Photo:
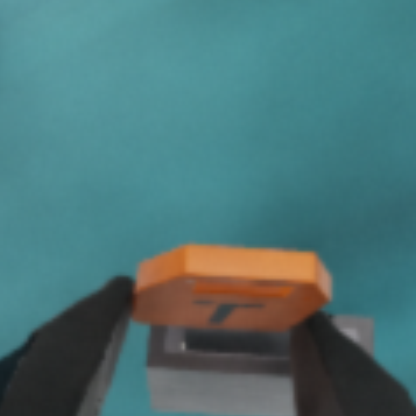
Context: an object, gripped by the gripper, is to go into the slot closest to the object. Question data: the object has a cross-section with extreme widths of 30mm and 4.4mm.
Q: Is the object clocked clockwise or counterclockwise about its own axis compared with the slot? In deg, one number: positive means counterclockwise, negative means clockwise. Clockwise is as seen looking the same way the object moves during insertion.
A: 2
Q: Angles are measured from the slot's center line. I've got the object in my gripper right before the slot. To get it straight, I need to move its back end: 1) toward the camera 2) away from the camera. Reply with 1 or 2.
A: 2
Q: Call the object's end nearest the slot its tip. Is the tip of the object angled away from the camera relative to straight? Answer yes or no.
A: yes
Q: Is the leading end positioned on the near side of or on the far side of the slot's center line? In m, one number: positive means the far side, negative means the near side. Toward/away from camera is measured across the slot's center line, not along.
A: 0.0007
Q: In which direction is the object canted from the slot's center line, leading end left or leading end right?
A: Left
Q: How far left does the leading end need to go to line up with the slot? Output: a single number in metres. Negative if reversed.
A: -0.0113
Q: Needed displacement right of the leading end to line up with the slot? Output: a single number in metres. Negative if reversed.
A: 0.0113
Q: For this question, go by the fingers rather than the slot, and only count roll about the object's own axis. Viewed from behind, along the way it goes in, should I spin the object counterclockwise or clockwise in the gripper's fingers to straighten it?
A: clockwise
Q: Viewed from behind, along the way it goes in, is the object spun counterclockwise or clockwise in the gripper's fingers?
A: counterclockwise
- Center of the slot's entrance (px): [263, 341]
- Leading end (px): [209, 317]
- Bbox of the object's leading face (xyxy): [131, 300, 285, 332]
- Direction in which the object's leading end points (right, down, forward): [-0.15, 0.32, 0.93]
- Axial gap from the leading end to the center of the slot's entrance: 0.0046 m
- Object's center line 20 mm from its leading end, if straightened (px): [214, 282]
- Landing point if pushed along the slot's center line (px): [208, 323]
